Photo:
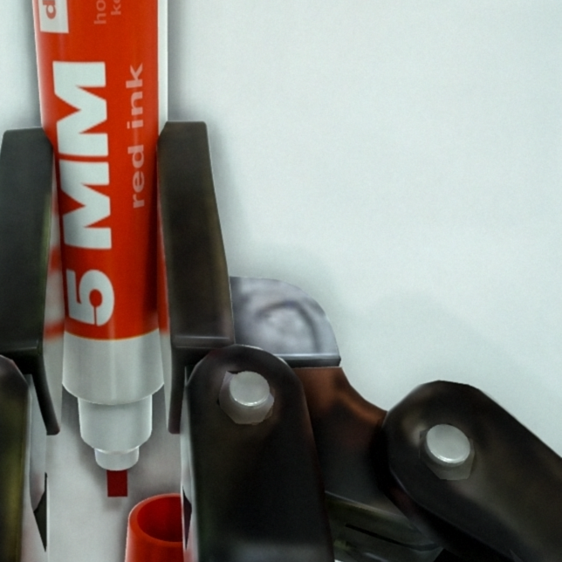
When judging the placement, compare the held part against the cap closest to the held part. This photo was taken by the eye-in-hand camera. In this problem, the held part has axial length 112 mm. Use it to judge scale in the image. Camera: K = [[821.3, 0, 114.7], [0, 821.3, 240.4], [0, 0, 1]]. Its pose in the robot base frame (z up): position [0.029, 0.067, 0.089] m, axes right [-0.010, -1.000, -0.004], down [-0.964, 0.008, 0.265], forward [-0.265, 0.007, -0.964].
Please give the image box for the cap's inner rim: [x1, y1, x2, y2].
[137, 497, 212, 541]
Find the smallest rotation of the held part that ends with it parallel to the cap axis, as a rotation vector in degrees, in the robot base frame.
[0, 4, 0]
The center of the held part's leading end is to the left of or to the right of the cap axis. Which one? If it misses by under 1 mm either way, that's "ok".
Left
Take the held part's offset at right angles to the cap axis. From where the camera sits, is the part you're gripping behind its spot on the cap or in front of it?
Behind
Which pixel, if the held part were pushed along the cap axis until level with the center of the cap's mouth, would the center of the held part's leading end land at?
(118, 508)
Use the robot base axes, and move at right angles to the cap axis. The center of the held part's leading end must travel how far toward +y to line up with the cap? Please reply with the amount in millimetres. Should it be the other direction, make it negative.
-8.9
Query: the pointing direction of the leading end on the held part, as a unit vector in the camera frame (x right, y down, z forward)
[0.03, 0.94, 0.34]
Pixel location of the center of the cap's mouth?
(174, 518)
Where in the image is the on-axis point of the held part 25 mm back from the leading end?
(112, 352)
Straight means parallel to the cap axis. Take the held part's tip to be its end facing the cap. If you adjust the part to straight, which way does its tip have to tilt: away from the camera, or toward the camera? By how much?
Toward the camera, 4.3 degrees
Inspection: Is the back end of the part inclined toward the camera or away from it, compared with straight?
The back end is inclined 4.3° toward the camera.
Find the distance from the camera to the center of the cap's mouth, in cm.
13.8 cm
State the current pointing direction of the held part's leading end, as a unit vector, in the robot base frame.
[-1.00, -0.02, -0.08]
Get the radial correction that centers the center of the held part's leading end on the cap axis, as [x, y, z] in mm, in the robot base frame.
[0.2, -8.9, 3.1]
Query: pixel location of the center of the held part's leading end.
(117, 491)
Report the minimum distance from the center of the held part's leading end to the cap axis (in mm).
9.5 mm
